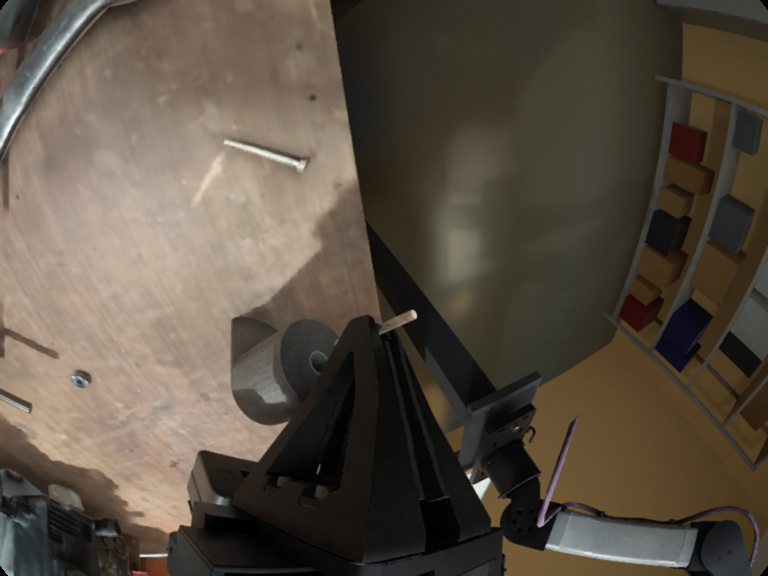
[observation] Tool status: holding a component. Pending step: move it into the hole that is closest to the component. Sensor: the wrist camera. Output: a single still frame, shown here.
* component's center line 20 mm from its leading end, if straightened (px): (376, 329)
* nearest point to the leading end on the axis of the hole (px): (345, 351)
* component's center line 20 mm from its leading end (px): (373, 332)

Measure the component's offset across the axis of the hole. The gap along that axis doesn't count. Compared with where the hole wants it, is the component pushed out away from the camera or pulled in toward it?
Pulled in

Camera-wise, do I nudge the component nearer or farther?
farther
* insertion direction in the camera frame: [-0.76, 0.43, 0.49]
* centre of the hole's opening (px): (319, 363)
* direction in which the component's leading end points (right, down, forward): [-0.70, 0.39, 0.60]

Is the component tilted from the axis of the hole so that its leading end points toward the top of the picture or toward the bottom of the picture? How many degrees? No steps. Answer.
up, 1°
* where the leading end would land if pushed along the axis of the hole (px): (314, 358)
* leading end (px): (340, 346)

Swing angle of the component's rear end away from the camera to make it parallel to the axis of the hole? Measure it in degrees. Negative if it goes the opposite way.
7

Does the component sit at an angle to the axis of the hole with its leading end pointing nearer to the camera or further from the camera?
further
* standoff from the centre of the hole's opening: 17 mm
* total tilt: 7°
